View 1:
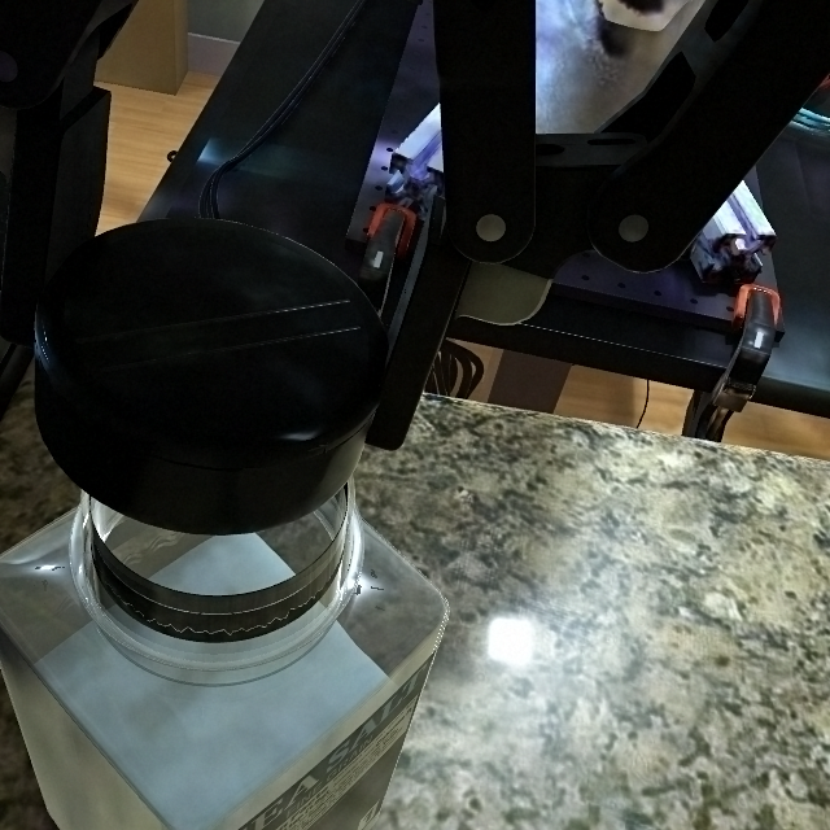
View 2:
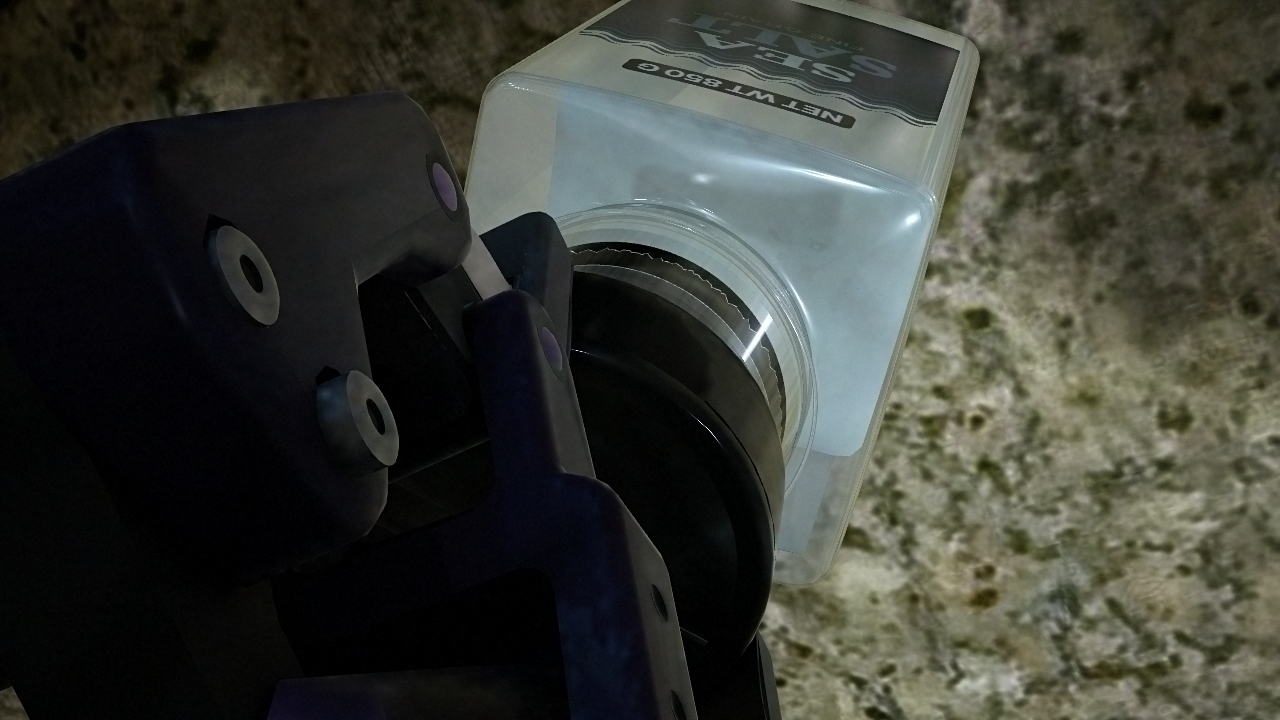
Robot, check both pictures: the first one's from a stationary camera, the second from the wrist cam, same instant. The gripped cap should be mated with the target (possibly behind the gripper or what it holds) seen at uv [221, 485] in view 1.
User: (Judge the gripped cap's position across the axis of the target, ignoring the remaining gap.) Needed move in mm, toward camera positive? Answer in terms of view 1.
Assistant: 3.6 mm

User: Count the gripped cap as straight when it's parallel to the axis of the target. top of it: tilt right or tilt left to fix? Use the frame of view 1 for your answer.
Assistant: left

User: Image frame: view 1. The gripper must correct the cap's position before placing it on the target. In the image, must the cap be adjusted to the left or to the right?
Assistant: To the right

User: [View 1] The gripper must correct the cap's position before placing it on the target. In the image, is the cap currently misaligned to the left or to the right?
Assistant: To the left
